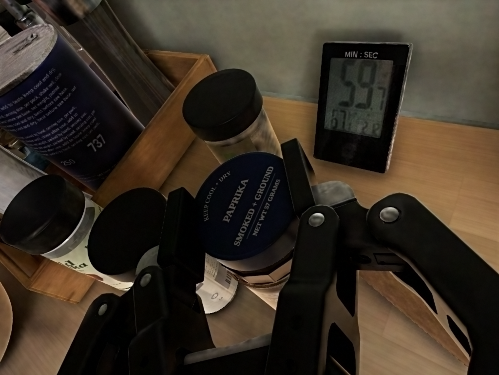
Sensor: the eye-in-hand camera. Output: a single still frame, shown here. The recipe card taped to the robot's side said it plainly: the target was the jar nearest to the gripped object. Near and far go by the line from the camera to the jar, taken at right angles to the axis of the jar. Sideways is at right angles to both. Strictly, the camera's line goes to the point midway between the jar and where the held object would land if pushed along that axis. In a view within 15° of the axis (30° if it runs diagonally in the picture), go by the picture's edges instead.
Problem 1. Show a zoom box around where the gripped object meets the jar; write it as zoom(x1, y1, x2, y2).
zoom(200, 160, 370, 330)
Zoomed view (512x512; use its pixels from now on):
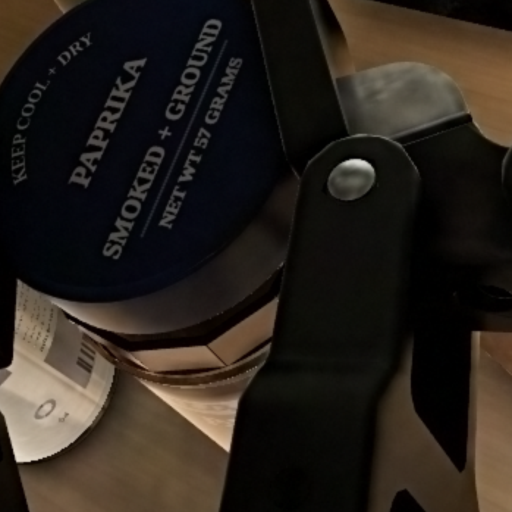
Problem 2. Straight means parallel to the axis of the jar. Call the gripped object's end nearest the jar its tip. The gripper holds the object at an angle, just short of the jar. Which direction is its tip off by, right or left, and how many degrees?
Right, 5 degrees
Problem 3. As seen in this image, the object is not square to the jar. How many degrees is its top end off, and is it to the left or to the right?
5 degrees, to the left
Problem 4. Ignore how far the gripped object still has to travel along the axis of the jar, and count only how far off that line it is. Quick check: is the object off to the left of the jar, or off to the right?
It's off to the right.
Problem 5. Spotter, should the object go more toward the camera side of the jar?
Yes
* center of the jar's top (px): (169, 206)
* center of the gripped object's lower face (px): (163, 164)
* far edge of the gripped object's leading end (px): (87, 66)
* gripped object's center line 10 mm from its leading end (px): (133, 134)
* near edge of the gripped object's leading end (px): (259, 288)
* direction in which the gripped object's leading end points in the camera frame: [0.44, 0.48, 0.76]
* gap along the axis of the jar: 0.0058 m
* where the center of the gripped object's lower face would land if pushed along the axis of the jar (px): (176, 181)
